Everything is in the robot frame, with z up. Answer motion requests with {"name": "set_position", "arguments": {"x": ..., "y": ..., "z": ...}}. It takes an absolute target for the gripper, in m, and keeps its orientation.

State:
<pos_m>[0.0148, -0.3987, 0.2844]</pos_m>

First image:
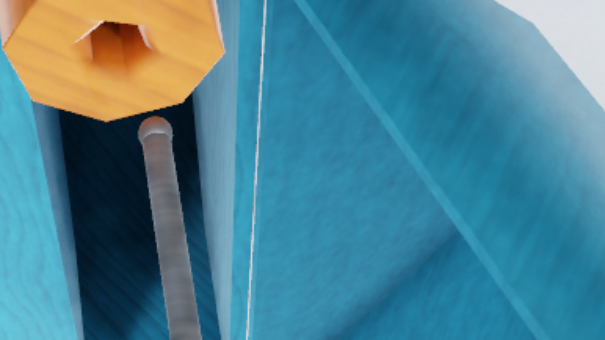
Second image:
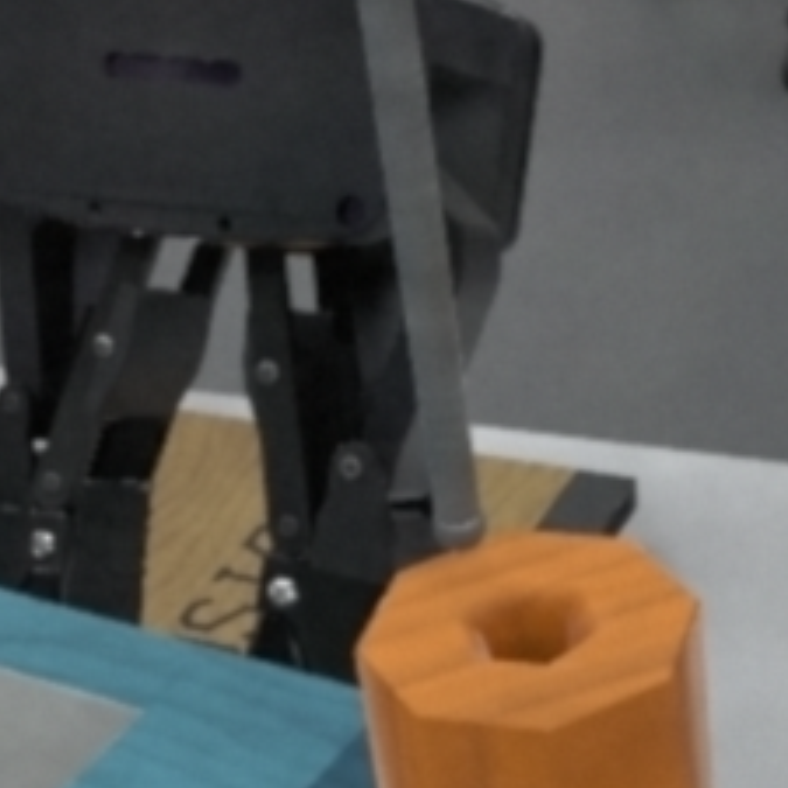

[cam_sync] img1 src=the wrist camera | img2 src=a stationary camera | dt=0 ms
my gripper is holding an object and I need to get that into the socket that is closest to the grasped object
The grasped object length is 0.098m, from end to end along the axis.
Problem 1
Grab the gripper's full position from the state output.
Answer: [0.0148, -0.3987, 0.2844]
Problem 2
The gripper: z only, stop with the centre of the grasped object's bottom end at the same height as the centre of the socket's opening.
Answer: {"name": "set_position", "arguments": {"x": 0.0148, "y": -0.3987, "z": 0.2768}}
